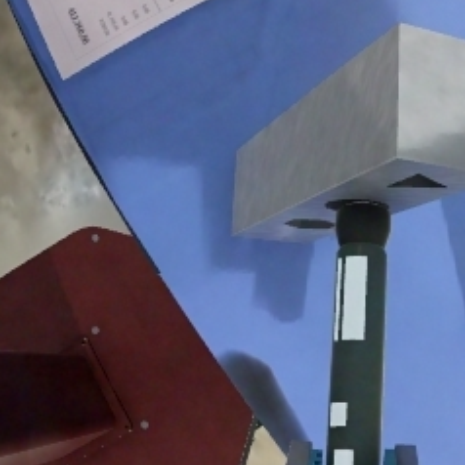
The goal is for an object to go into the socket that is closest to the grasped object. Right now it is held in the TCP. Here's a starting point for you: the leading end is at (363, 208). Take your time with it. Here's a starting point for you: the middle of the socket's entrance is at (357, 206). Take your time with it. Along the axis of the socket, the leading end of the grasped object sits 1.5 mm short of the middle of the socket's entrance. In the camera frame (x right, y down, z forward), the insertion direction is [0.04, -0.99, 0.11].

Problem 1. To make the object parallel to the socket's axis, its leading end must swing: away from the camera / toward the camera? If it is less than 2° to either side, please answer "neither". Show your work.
If it were straight, the object would be seen about 78° from end-on
It's seen about 68° from end-on
Its rear end leans 78 - 68 = 10° toward the camera, so its leading end points away from the camera
Final answer: Toward
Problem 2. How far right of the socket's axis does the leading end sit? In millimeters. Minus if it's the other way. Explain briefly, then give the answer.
Leading end at (363, 208), socket at (357, 206)
Gap along the axis ≈ 1.5 mm
Pushed straight in, it lands at (363, 204)
Its miss has a component of 6.6 px right
Scale that way ≈ 3.14 px/mm
Offset = 6.6 / 3.14 = 2.1 mm
Final answer: 2.1
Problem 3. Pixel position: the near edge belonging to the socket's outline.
(357, 199)
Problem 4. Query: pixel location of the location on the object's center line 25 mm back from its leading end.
(360, 285)
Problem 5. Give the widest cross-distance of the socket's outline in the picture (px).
66
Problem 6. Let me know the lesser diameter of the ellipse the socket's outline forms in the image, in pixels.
14
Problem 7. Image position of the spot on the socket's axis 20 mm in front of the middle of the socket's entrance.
(355, 268)
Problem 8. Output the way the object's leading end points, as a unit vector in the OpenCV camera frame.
[0.04, -0.96, 0.28]
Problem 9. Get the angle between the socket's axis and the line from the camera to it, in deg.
78
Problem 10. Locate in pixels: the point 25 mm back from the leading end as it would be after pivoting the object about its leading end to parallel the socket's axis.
(361, 287)
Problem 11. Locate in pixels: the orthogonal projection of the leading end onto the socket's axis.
(357, 211)
